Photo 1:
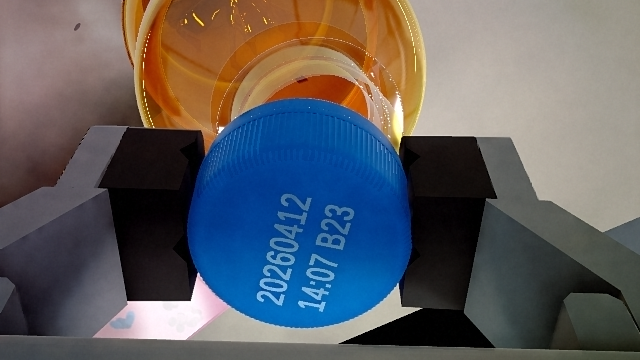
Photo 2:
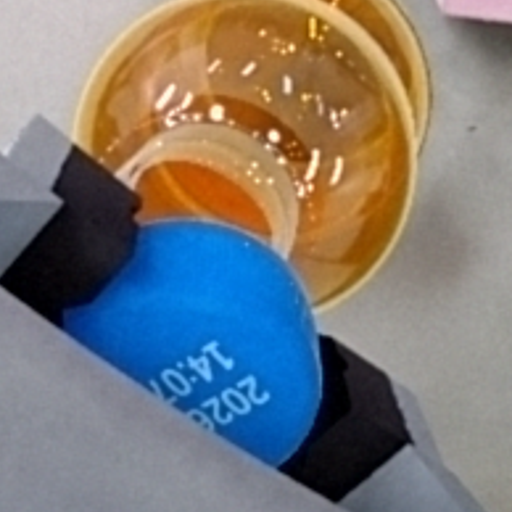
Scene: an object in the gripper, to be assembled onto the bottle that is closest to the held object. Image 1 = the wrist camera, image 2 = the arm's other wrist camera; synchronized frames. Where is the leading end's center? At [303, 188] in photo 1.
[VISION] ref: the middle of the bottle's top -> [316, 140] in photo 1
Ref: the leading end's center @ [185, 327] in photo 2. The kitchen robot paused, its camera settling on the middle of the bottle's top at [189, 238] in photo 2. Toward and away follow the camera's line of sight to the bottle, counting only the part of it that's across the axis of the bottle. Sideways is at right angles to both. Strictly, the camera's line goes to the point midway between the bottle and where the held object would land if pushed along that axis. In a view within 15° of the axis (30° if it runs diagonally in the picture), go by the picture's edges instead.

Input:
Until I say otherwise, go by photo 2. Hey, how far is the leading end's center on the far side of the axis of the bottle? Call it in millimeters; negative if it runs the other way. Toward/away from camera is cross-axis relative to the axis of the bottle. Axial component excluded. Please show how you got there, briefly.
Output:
Photo 2: leading end at [185, 327], bottle at [189, 238]
Photo 1: leading end at [303, 188], bottle at [316, 140]
Let g be the gap along the axis, d the offset away from photo 2's camera, and s the offset to the right in photo 2
s ≈ 5.3 mm
In photo 2 it looks 8.6 mm out along the axis: 0.47 g + 0.88 d - 0.05 s = 8.6
In photo 1 it looks 5.0 mm out along the axis: 0.43 g - 0.87 d - 0.23 s = 5.0
Solving: g = 16.7 mm, d = 1.1 mm
Final answer: +1.1
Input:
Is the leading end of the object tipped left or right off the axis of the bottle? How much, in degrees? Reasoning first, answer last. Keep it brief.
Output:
Leading end at [185, 327]
10 mm back along its center line: [182, 382]
If it were straight, that would be at [158, 374]
The difference has a component of 24.0 px right
At about 9.91 px/mm, that's 24.0 / 9.91 = 2.4 mm
Its tail end leans asin(2.4 / 10) = 14° that way, so its leading end points left
Final answer: 14° left
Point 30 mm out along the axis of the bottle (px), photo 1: [366, 231]
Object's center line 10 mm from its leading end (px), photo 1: [299, 231]
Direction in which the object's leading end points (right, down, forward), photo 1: [0.02, -0.52, 0.85]
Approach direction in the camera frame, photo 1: [-0.21, -0.43, 0.88]
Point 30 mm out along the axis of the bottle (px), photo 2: [107, 355]
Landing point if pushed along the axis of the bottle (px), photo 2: [220, 265]
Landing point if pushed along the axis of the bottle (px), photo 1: [283, 142]
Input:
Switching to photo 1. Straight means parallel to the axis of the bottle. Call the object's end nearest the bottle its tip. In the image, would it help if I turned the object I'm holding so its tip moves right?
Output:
No
